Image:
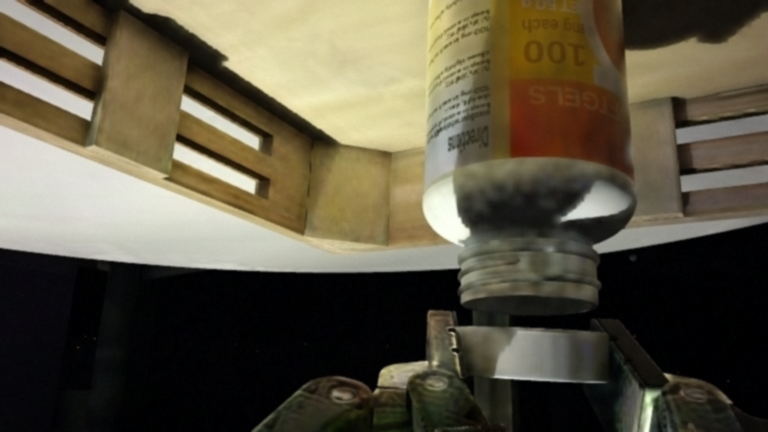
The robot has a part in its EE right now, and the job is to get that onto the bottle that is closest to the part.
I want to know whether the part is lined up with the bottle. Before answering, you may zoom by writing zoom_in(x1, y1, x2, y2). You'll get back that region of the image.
zoom_in(390, 162, 660, 432)
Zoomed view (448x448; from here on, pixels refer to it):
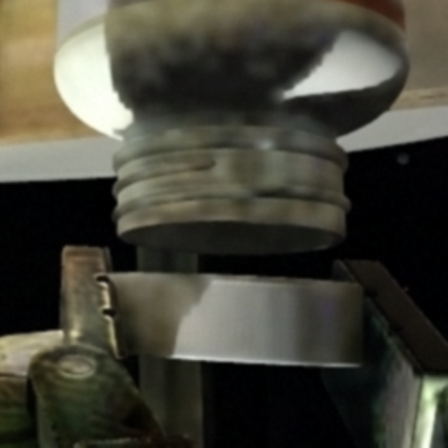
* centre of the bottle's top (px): (229, 239)
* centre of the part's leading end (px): (226, 280)
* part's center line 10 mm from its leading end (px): (226, 347)
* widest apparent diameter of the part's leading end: 266 px
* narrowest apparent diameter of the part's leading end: 11 px
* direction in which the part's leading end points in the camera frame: [0.05, -0.98, 0.21]
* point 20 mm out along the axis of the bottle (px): (232, 371)
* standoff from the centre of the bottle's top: 6.4 mm
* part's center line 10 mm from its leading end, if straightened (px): (228, 347)
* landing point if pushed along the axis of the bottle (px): (225, 239)
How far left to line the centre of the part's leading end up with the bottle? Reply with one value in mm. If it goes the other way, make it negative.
-0.5
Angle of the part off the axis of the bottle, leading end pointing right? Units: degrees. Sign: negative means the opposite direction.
1
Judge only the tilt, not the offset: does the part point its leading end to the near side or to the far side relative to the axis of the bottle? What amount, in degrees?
4° to the near side
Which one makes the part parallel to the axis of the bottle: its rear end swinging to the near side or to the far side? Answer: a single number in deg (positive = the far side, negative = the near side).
-4
